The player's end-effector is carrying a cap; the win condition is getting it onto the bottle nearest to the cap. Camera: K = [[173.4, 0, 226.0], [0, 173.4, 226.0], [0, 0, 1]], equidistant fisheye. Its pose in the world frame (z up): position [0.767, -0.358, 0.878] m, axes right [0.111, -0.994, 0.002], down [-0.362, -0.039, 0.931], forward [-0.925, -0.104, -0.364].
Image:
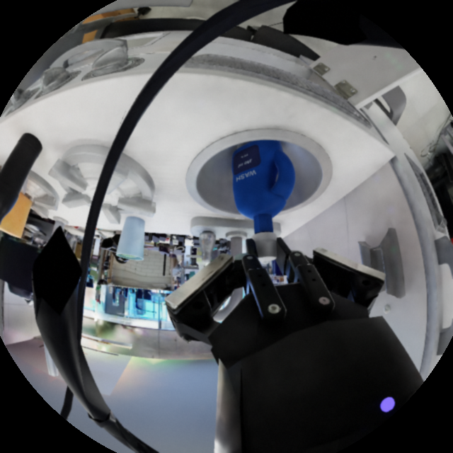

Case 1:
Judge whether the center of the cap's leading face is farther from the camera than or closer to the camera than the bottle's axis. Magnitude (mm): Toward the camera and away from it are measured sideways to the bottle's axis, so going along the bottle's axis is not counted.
Hard to tell from this view: probably between 11 mm closer and 3 mm farther. A closer look or another angle would help.

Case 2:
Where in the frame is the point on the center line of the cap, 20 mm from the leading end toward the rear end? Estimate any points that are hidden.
[265, 256]

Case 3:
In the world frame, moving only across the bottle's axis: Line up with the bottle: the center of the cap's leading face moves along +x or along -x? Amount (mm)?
Can't tell exactly from this view: somewhere between 8 mm -x and 2 mm +x. I'd look again from closer, or from another side.

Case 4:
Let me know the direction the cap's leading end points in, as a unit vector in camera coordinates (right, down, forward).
[-0.01, -0.92, 0.40]

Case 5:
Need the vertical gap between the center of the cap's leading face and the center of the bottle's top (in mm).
3 mm

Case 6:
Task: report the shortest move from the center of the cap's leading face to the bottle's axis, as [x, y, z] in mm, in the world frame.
[-2.0, -1.1, 0.0]

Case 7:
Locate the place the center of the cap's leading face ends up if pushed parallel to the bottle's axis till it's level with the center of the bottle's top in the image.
[263, 233]

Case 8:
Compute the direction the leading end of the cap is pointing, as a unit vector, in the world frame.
[-0.04, 0.00, -1.00]

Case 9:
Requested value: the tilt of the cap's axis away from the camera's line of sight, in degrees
70°

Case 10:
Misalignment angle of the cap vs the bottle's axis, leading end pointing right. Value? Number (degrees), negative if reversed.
-1

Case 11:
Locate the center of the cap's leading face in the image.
[263, 236]
